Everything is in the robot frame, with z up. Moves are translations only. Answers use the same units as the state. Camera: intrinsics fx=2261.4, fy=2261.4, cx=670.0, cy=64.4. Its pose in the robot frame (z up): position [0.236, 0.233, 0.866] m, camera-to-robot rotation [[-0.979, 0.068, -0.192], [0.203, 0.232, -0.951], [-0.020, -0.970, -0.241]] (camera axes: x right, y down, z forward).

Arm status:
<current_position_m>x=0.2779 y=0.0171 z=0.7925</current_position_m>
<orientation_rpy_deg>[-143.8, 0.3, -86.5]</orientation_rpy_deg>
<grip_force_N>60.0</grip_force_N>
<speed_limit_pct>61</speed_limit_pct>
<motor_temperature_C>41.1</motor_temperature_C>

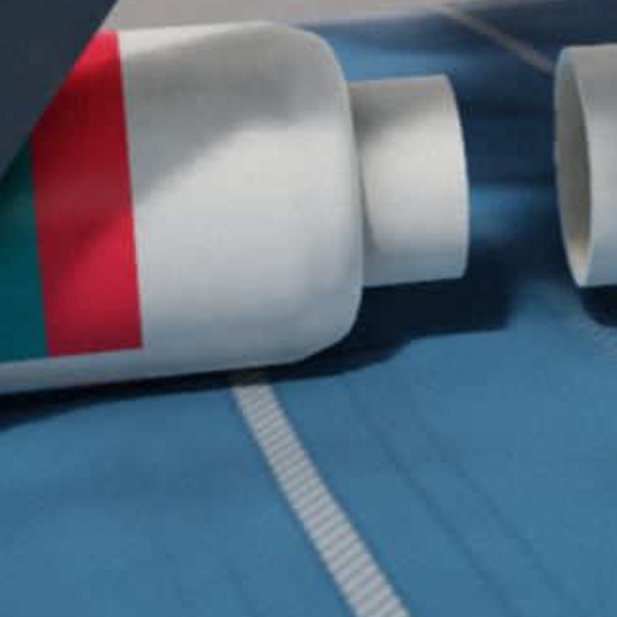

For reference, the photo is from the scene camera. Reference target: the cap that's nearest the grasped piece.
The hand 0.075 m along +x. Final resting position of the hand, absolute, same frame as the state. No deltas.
x=0.3529 y=0.0171 z=0.7925
